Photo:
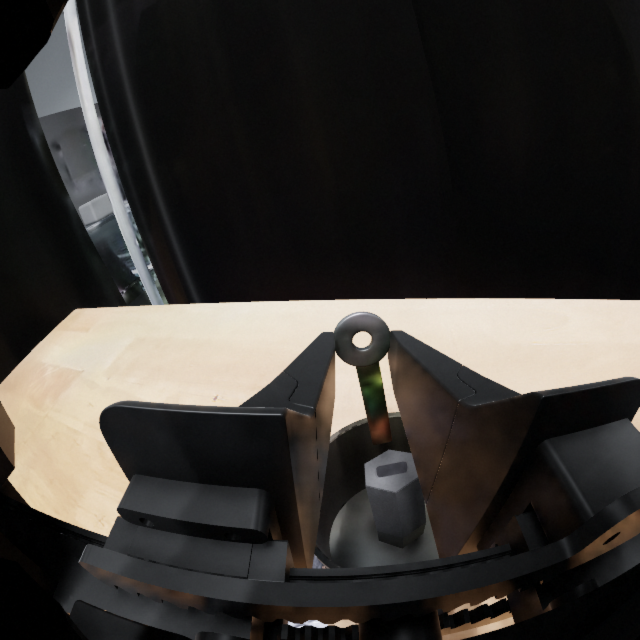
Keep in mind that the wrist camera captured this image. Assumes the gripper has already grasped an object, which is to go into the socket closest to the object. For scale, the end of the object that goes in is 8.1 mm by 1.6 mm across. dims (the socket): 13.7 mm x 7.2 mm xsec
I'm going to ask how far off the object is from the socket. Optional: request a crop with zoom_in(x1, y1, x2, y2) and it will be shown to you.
zoom_in(320, 330, 480, 490)
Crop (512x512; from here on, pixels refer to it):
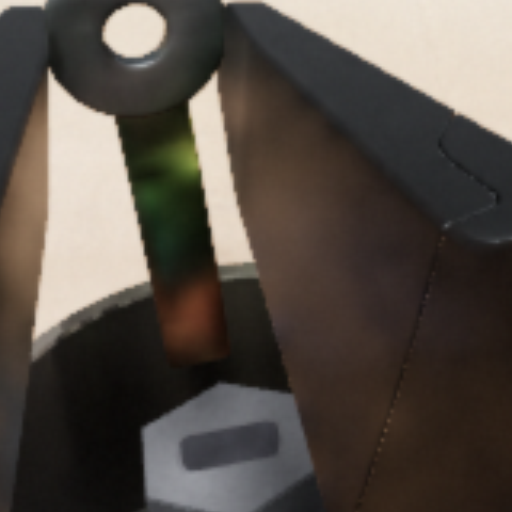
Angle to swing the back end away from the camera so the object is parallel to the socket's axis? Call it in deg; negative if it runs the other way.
1
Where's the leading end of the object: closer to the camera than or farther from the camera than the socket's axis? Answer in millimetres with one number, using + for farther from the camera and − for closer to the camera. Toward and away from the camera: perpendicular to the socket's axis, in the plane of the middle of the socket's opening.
-3
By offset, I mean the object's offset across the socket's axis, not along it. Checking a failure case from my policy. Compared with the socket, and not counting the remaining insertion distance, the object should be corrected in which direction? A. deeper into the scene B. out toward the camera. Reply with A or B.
A
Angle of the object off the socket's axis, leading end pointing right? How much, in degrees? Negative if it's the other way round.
0
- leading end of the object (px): (200, 362)
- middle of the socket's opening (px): (230, 445)
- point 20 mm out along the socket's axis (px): (210, 337)
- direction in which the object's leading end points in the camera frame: [0.24, 0.92, 0.30]
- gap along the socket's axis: 18 mm
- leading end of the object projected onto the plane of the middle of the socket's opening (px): (219, 461)
